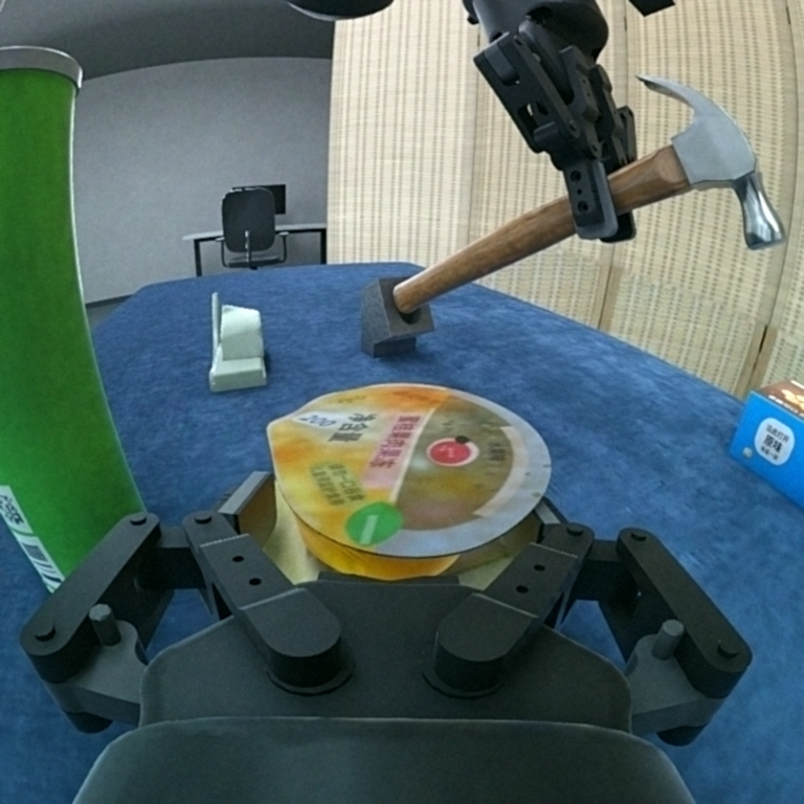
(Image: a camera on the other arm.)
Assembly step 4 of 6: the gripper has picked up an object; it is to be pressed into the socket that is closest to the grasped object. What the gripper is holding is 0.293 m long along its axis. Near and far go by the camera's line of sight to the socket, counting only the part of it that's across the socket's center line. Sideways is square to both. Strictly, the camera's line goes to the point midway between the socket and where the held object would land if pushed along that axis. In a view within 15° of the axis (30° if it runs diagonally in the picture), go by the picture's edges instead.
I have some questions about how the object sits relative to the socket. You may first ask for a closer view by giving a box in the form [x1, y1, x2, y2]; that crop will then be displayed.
[360, 250, 480, 370]
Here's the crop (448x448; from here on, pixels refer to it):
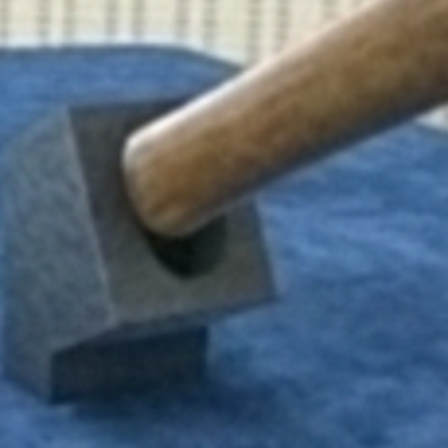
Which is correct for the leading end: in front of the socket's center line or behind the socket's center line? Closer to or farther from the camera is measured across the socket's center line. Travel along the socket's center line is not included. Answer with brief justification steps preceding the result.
Leading end at (159, 184), socket at (181, 214)
Gap along the axis ≈ 2.9 mm
Pushed straight in, it lands at (153, 188)
Its miss has a component of 12.7 px toward the viewer
Scale that way ≈ 3.35 px/mm
Offset = 12.7 / 3.35 = 3.8 mm
Answer: in front
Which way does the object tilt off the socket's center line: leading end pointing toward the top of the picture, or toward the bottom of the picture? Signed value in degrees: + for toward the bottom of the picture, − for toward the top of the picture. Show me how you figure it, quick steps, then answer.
Leading end at (159, 184)
50 mm back along its center line: (278, 118)
If it were straight, that would be at (279, 121)
The difference has a component of 2.8 px toward the top of the picture
At about 4.68 px/mm, that's 2.8 / 4.68 = 0.6 mm
Its tail end leans asin(0.6 / 50) = 1° that way, so its leading end points toward the bottom of the picture
Answer: 1
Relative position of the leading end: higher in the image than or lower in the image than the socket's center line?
higher
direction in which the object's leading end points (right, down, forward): [-0.51, 0.07, 0.86]
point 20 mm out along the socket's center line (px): (226, 192)
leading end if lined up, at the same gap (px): (187, 211)
